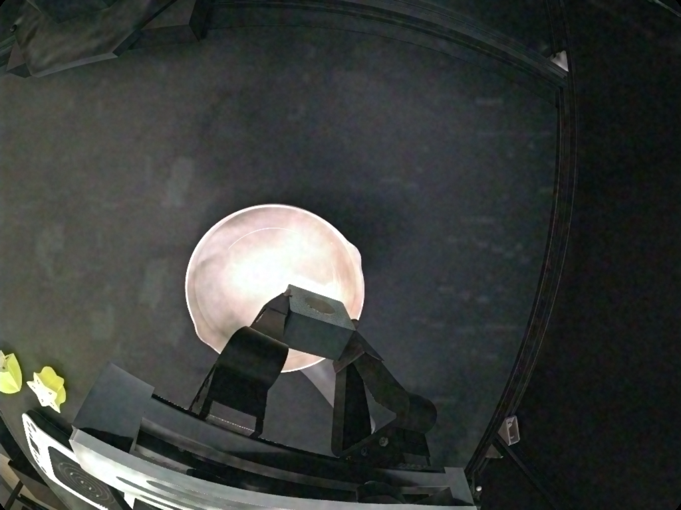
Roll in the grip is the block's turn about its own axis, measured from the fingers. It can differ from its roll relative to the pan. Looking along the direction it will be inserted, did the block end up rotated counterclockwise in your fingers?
Yes

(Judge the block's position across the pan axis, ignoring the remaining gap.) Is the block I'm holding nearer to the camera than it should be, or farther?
It's farther than it should be.

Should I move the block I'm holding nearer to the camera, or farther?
I should move it nearer.

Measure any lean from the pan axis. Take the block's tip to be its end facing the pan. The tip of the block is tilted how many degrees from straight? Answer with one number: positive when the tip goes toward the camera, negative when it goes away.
+2.7°

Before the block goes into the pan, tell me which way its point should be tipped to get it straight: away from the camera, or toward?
Away

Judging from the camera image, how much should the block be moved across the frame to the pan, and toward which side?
23 mm toward the left
